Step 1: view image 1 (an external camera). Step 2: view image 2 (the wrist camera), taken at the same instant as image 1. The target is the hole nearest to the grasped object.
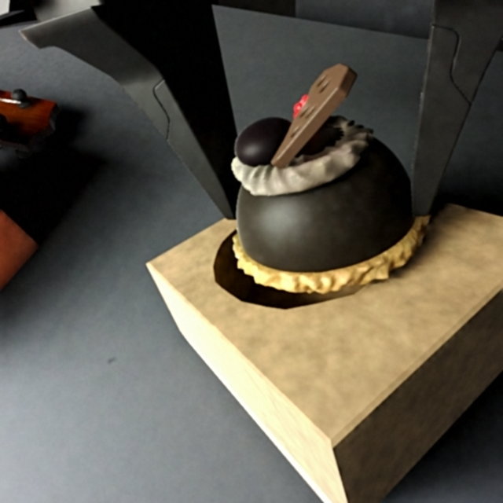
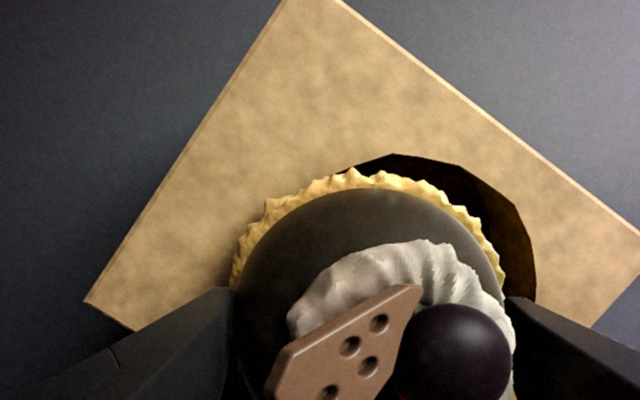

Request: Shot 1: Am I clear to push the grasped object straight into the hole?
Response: No. Move the grasped object 9 mm left and 1 mm farther from the camera. Then guide it straight in.

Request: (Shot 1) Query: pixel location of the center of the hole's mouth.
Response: (302, 243)

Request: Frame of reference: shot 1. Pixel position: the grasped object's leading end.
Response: (327, 234)

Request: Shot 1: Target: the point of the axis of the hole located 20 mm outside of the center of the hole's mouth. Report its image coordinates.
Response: (290, 194)

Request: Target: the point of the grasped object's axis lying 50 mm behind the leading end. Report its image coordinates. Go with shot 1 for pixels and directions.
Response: (298, 87)

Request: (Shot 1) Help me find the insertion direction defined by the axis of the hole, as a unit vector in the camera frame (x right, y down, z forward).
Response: [0.26, 0.80, 0.54]

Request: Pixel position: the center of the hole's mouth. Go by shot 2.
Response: (398, 290)

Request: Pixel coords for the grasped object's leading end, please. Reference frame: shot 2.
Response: (360, 301)

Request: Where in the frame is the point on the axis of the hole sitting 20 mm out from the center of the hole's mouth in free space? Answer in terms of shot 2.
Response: (414, 331)

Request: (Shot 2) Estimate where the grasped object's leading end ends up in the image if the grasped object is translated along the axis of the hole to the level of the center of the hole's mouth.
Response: (359, 296)

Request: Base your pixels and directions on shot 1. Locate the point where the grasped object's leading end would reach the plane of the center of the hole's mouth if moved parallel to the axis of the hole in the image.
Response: (328, 240)
